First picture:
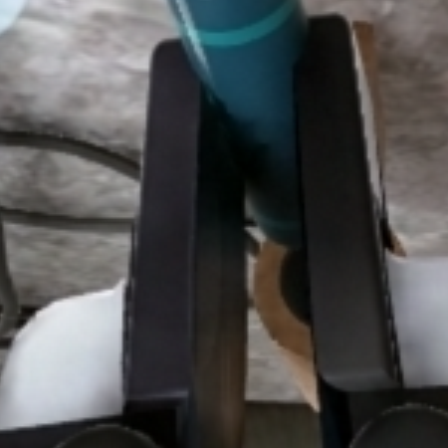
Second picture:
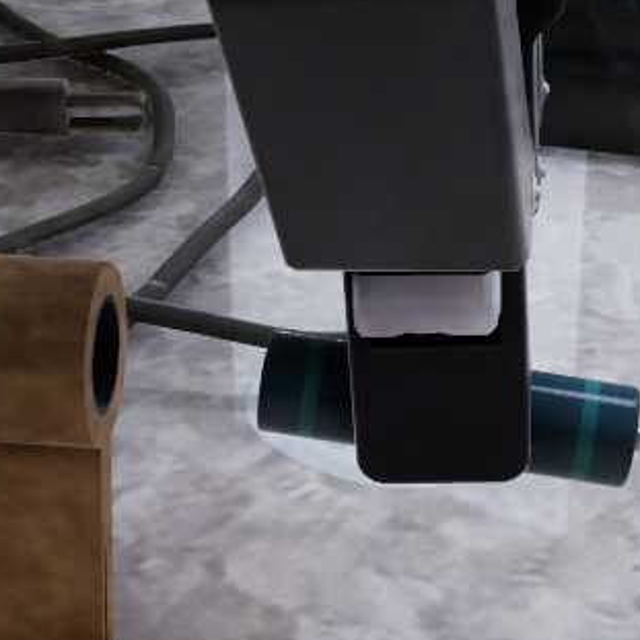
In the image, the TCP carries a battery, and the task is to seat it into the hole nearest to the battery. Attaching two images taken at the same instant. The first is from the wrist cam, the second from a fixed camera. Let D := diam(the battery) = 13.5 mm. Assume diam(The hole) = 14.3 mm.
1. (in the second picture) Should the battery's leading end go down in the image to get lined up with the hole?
no

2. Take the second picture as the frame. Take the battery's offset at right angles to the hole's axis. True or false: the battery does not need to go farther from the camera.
True

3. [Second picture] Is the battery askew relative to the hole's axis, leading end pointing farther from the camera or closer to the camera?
closer

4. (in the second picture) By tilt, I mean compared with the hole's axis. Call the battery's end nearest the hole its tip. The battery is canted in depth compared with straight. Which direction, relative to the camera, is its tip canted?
Toward the camera

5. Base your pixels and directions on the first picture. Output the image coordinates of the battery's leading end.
[301, 204]

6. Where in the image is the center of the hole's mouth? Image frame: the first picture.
[329, 275]

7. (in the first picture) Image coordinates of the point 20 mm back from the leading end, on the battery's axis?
[274, 119]

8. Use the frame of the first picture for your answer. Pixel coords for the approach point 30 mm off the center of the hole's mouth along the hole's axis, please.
[304, 195]

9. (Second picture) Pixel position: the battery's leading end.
[262, 379]

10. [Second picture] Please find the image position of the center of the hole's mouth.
[106, 355]

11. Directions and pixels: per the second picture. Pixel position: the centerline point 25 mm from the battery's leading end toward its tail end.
[449, 408]

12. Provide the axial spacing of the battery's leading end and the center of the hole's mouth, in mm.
20.4

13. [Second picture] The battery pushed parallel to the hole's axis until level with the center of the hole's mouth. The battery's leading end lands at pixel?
[110, 369]

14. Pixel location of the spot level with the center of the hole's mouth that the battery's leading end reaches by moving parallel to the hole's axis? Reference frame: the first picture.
[319, 257]

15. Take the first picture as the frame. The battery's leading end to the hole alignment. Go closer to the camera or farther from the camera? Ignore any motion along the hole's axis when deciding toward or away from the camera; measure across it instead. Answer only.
closer

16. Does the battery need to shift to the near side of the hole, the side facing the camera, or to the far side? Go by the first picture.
near

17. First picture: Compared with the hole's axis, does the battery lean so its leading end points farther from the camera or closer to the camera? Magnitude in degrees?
7° closer

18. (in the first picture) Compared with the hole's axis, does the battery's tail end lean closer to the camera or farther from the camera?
farther
